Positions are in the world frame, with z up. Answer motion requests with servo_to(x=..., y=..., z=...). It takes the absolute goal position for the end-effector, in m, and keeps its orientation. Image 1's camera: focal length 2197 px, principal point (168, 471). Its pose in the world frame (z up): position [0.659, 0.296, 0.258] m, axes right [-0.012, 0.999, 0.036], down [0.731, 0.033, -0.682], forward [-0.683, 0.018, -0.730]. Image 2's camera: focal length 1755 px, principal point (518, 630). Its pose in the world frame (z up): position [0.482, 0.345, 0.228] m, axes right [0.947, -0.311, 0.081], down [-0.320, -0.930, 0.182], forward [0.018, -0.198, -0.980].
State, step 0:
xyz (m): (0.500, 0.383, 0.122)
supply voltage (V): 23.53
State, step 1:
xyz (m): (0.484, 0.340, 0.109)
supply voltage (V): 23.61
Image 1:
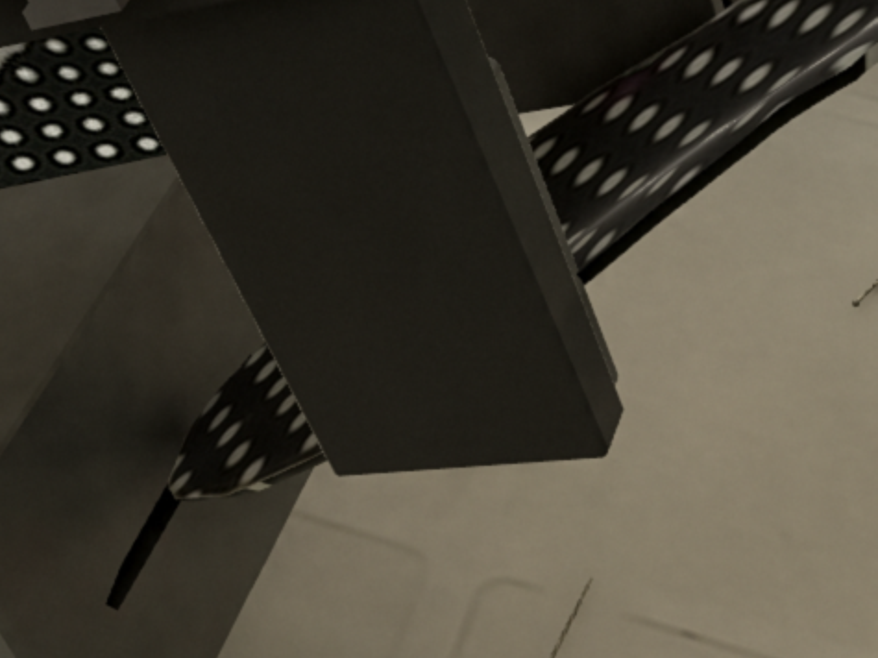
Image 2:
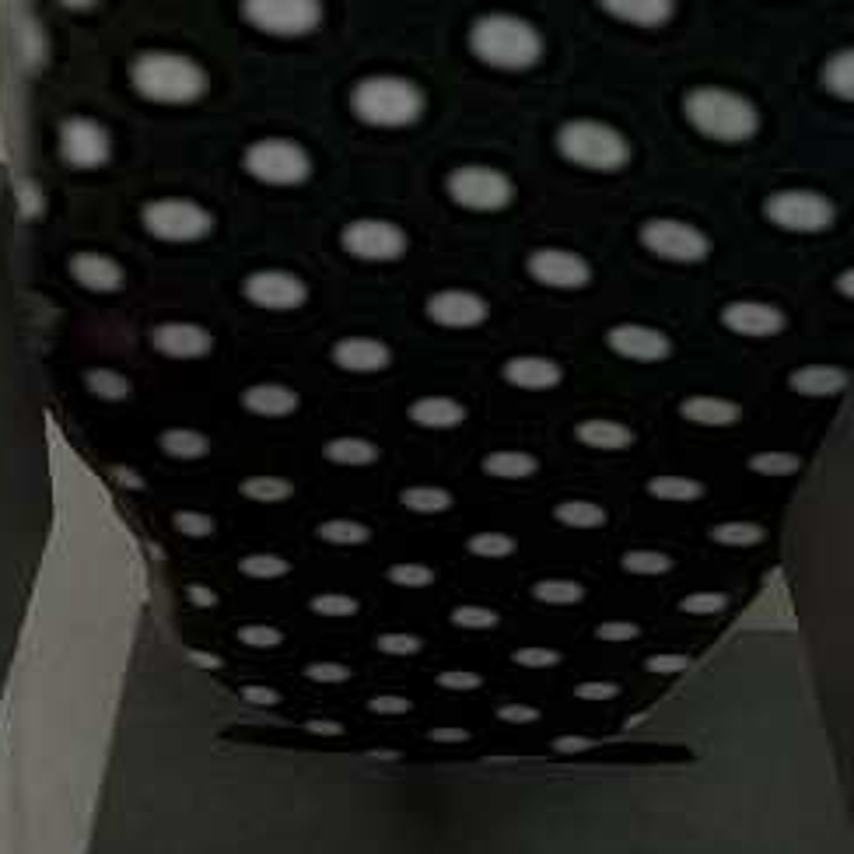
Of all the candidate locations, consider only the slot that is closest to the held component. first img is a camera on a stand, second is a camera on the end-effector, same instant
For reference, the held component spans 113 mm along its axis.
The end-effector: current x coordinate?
0.484 m

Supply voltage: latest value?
23.61 V
